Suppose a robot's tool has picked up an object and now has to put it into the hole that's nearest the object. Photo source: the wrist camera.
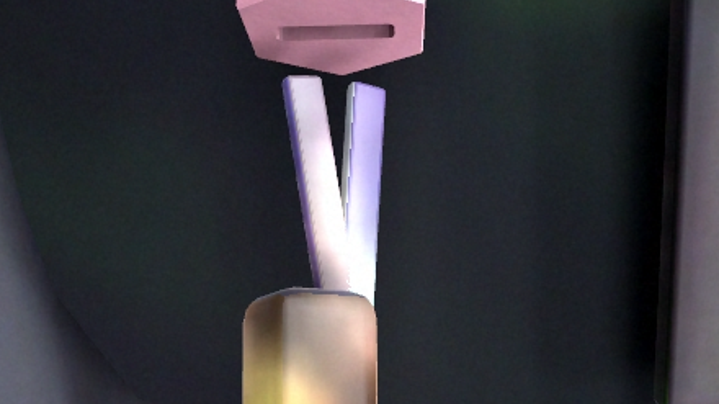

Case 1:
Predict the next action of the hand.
Roll the object 30° anticlockwise, as seen from its rear end. Then slide it straight in.
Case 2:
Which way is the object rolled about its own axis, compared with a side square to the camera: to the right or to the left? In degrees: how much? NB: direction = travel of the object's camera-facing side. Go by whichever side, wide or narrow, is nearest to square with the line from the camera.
Right, 26°
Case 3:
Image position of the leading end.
[335, 79]
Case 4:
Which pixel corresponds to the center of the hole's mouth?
[334, 32]
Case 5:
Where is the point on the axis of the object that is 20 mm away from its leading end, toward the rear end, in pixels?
[335, 205]
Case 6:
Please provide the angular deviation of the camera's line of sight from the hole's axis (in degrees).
63°
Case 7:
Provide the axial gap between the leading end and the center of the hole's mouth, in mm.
7.5 mm
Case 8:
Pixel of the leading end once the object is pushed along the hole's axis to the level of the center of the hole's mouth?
[335, 33]
